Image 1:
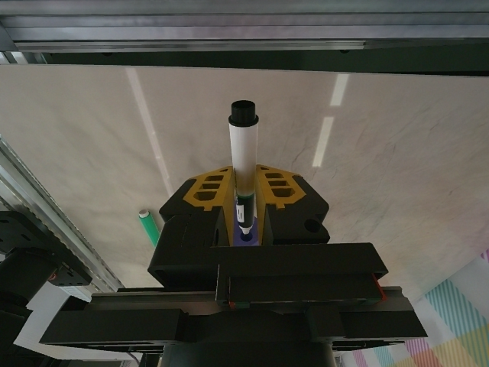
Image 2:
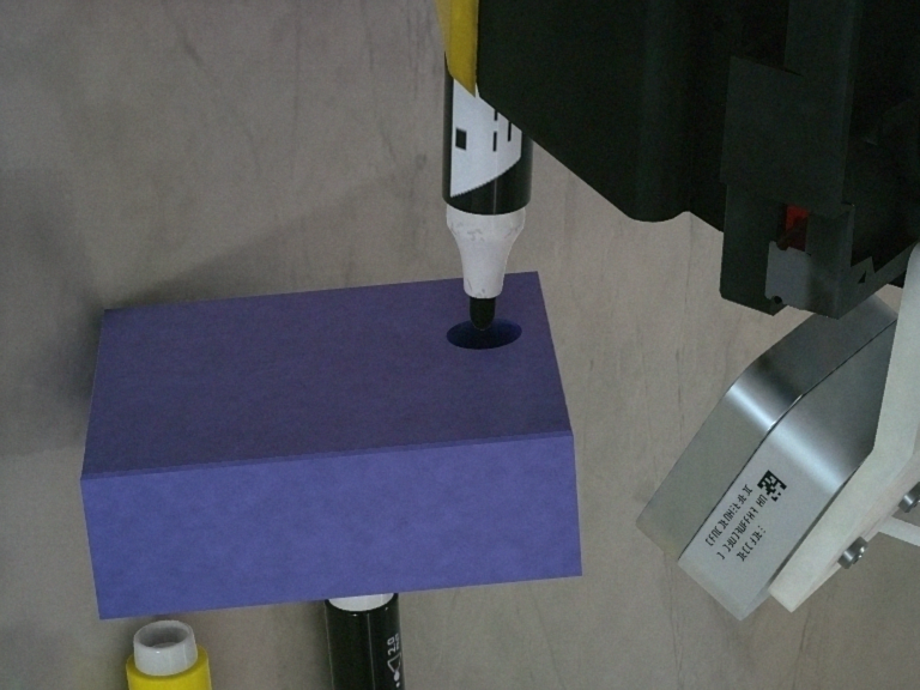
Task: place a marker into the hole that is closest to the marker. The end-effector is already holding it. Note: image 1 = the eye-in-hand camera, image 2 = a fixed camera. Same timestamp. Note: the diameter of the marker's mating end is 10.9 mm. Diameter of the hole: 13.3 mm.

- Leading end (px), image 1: (246, 235)
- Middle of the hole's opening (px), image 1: (246, 236)
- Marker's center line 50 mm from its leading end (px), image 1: (245, 204)
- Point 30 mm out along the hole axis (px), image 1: (246, 216)
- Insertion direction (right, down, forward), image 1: [0.00, 0.81, 0.59]
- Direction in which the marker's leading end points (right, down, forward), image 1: [0.02, 0.72, 0.69]
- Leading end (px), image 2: (481, 329)
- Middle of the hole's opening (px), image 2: (484, 333)
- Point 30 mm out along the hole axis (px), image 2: (472, 172)
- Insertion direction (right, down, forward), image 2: [0.07, 0.91, 0.41]
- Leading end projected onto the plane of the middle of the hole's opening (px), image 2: (481, 333)
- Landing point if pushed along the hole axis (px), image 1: (246, 235)

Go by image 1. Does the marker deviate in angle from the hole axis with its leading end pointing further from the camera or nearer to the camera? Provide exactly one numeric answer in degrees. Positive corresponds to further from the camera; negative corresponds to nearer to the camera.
+8

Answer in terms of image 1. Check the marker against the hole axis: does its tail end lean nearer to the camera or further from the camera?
Nearer
